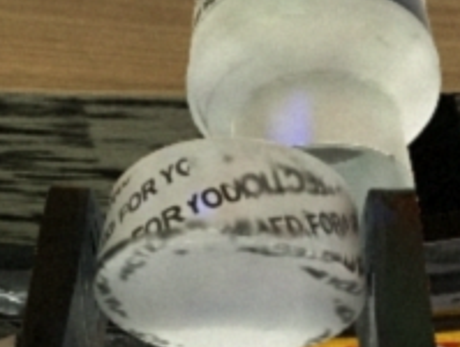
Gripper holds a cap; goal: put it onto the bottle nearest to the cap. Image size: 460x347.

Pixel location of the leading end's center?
(233, 210)

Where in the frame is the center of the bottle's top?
(320, 197)

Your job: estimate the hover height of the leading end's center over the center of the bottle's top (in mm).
4

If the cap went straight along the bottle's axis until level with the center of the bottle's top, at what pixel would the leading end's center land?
(233, 190)

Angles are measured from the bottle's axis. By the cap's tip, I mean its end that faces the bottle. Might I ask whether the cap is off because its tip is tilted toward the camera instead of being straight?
No

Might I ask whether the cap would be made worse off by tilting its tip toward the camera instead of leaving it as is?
No

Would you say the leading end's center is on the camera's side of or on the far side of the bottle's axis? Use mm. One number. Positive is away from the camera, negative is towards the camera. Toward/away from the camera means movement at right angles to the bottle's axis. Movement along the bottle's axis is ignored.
-3

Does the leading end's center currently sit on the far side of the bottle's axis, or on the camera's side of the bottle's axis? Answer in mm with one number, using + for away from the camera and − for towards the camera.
-3
